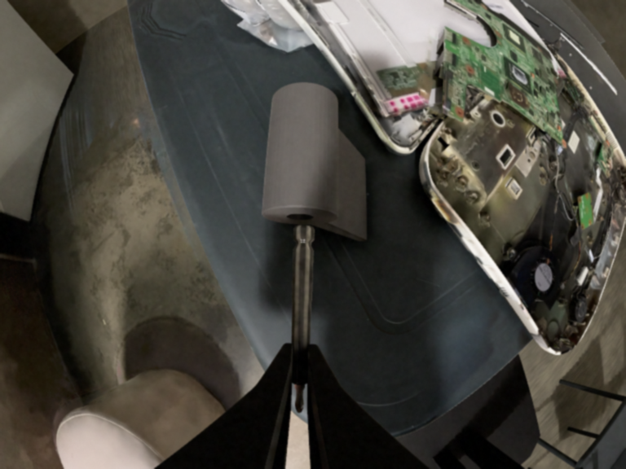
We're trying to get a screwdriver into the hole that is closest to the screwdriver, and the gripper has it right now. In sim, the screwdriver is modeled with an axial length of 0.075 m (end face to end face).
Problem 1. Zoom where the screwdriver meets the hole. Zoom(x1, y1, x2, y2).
zoom(260, 180, 370, 290)
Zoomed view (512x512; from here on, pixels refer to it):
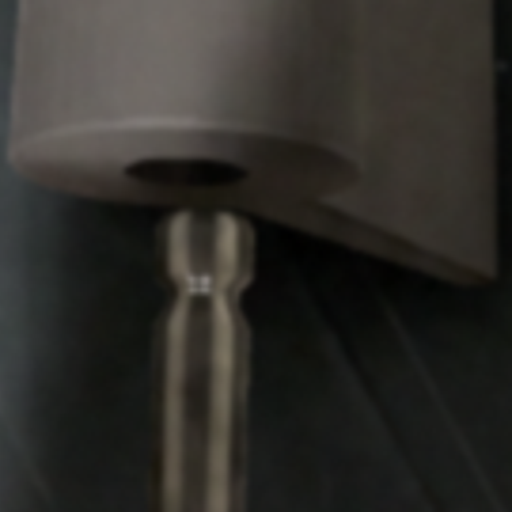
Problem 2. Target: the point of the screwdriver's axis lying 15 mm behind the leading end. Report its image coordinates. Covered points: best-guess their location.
(199, 401)
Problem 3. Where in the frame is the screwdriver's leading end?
(205, 216)
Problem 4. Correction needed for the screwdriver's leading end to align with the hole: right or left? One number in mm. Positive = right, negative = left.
-1.7
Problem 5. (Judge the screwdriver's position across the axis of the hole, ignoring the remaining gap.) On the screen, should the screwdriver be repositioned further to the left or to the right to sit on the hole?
It should be repositioned further to the left.
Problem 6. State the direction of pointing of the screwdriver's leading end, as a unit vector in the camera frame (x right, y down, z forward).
[0.03, -0.99, 0.12]
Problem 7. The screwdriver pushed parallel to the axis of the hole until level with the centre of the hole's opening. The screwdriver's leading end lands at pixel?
(206, 162)
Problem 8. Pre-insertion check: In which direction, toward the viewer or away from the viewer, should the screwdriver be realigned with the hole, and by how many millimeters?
Away from the viewer, 4.0 mm
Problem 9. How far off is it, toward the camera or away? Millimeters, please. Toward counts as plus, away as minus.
+4.0 mm
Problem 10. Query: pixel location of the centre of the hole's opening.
(186, 172)
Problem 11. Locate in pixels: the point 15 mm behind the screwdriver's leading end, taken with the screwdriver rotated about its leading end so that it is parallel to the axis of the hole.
(199, 401)
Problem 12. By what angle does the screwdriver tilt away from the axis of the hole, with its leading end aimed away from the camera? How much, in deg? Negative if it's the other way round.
-3
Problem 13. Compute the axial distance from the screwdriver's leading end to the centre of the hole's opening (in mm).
4.6
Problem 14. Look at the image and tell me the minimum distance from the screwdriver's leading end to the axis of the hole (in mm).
4.3
